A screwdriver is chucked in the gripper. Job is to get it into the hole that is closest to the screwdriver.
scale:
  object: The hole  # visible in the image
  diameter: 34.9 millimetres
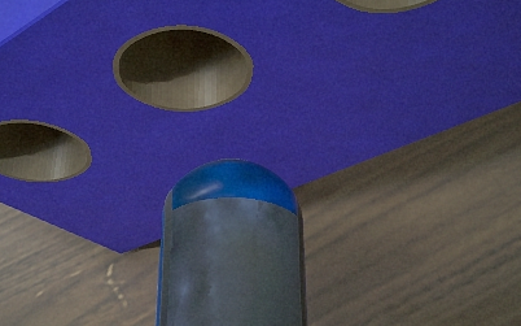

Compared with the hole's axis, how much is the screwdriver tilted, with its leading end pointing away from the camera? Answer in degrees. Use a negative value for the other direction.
-0.3

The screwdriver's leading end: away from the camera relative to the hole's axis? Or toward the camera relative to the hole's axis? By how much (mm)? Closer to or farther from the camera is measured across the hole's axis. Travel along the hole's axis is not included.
toward, 0.7 mm

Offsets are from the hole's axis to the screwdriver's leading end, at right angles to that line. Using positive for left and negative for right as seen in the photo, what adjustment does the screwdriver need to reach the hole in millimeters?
+12.7 mm

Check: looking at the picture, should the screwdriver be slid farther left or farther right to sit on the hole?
Farther left

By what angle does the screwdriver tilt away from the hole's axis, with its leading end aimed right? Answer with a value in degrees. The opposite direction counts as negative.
+0.6

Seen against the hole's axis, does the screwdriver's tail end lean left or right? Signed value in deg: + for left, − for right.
+0.6

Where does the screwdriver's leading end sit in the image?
x=231, y=170

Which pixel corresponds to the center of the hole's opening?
x=183, y=71

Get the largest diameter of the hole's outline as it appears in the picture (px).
128 px

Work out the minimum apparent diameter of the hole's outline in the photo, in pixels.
79 px

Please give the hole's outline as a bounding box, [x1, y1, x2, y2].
[119, 29, 247, 108]

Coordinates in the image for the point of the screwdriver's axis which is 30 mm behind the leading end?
x=231, y=286

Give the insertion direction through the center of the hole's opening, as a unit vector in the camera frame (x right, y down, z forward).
[0.01, -0.83, 0.55]

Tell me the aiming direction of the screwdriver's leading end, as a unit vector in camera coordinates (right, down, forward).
[0.02, -0.83, 0.55]

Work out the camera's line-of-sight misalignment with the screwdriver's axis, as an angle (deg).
60.5 degrees

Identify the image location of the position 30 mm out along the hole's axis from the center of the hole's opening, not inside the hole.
x=180, y=168

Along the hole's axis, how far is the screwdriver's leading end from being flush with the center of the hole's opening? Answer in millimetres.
31.1 mm

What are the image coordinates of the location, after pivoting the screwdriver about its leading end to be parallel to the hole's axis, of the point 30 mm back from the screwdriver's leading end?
x=232, y=286

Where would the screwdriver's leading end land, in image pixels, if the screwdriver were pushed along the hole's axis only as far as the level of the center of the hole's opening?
x=230, y=70

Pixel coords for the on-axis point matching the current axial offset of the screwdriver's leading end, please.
x=180, y=171
